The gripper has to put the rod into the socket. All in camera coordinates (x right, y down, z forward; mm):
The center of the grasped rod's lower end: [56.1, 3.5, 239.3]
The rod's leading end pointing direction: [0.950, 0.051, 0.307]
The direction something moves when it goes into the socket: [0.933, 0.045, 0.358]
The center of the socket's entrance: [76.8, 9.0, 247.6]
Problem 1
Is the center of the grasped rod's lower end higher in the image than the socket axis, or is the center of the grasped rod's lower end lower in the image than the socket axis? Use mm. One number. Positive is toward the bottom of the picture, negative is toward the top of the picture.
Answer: -4.5

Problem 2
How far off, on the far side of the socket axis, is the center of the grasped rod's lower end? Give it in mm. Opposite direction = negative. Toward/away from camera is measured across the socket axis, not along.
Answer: -0.3

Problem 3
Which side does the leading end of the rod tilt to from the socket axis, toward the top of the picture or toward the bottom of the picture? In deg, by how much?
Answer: Down, 0.3 degrees

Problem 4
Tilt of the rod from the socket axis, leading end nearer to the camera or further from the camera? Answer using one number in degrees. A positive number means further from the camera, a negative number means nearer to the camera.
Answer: -3.1
